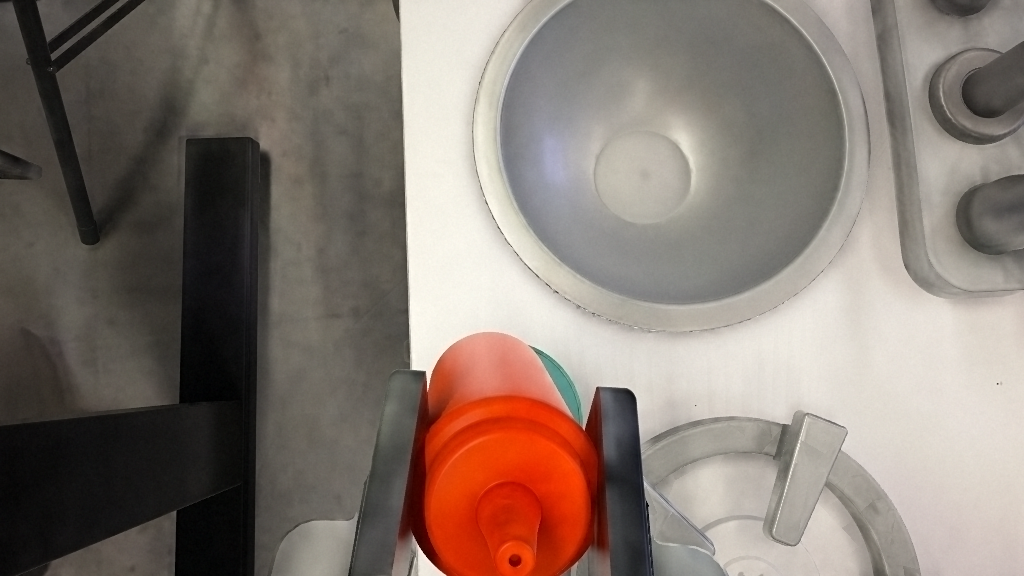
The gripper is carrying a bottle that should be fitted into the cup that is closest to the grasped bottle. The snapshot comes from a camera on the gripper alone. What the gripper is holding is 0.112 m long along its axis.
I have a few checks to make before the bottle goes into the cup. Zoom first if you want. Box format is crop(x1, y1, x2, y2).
crop(330, 186, 720, 576)
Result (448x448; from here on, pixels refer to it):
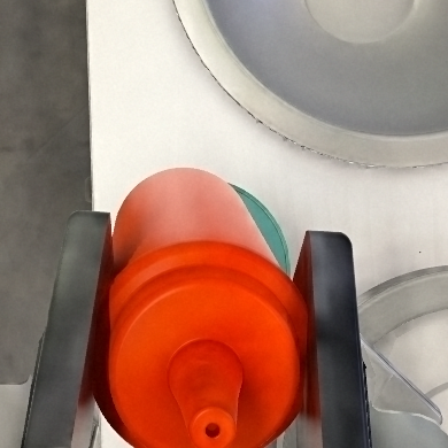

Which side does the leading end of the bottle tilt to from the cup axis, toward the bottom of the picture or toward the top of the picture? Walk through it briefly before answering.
Leading end at [182, 234]
50 mm back along its center line: [191, 290]
If it were straight, that would be at [178, 239]
The difference has a component of 51.2 px toward the bottom of the picture
At about 5.23 px/mm, that's 51.2 / 5.23 = 9.8 mm
Its rear end leans asin(9.8 / 50) = 11° that way, so its leading end points toward the top of the picture
=> Up

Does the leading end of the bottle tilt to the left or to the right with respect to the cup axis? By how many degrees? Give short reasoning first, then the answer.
Leading end at [182, 234]
50 mm back along its center line: [191, 290]
If it were straight, that would be at [178, 239]
The difference has a component of 13.9 px to the right
At about 5.16 px/mm, that's 13.9 / 5.16 = 2.7 mm
Its rear end leans asin(2.7 / 50) = 3° that way, so its leading end points to the left
=> 3° left

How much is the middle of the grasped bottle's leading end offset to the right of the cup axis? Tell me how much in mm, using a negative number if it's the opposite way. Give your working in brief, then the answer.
Leading end at [182, 234], cup at [198, 270]
Gap along the axis ≈ 8.3 mm
Pushed straight in, it lands at [183, 234]
Its miss has a component of 15.0 px to the left
Scale that way ≈ 3.79 px/mm
Offset = 15.0 / 3.79 = 4.0 mm
=> -4.0

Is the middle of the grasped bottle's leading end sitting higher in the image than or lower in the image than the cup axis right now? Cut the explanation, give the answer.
Higher
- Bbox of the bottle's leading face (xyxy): [114, 166, 250, 302]
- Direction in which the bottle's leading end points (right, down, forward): [-0.07, -0.07, 1.00]
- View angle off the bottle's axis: 12°
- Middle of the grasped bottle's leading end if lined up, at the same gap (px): [198, 272]
